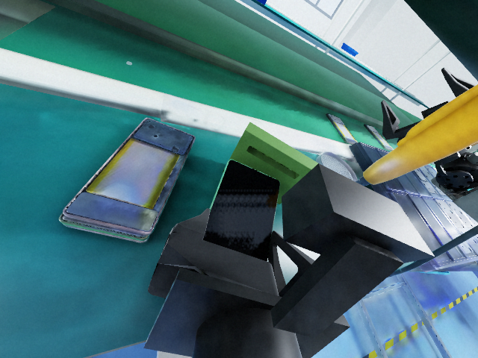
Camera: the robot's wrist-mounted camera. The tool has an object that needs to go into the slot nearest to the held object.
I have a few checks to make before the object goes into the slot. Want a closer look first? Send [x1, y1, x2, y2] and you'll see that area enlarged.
[180, 100, 340, 260]
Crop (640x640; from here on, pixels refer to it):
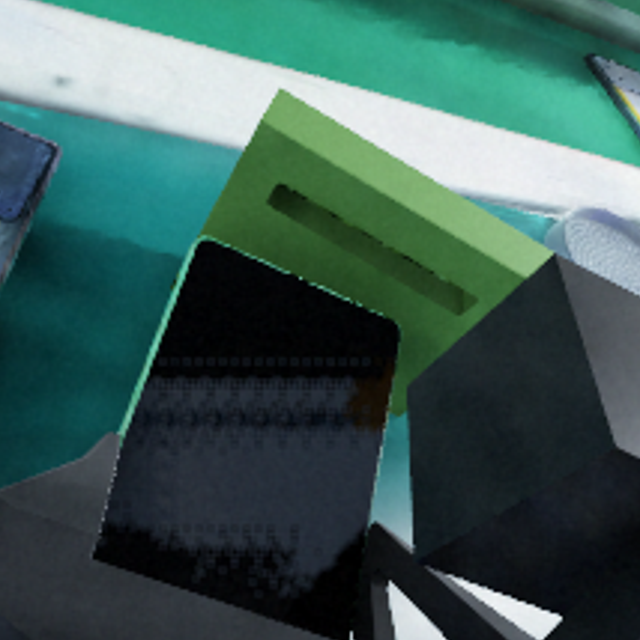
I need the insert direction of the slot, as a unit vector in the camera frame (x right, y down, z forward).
[0.32, -0.69, 0.65]
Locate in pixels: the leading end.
(300, 281)
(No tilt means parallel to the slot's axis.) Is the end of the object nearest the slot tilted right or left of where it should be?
left
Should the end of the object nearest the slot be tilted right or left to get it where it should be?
right
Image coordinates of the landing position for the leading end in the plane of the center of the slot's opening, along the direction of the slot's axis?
(315, 244)
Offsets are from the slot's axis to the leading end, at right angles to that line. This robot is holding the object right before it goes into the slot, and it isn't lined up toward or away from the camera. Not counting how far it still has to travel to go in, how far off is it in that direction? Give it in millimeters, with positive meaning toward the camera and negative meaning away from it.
-5 mm
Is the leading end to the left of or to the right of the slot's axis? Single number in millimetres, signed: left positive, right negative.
20
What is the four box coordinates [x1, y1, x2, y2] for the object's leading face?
[196, 231, 401, 327]
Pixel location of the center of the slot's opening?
(372, 251)
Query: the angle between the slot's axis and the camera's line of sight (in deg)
40
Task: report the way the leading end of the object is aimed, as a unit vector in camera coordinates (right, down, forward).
[0.27, -0.85, 0.46]
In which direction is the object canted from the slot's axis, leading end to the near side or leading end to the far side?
near side
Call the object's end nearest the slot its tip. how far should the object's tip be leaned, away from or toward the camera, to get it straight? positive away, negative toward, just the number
+14°
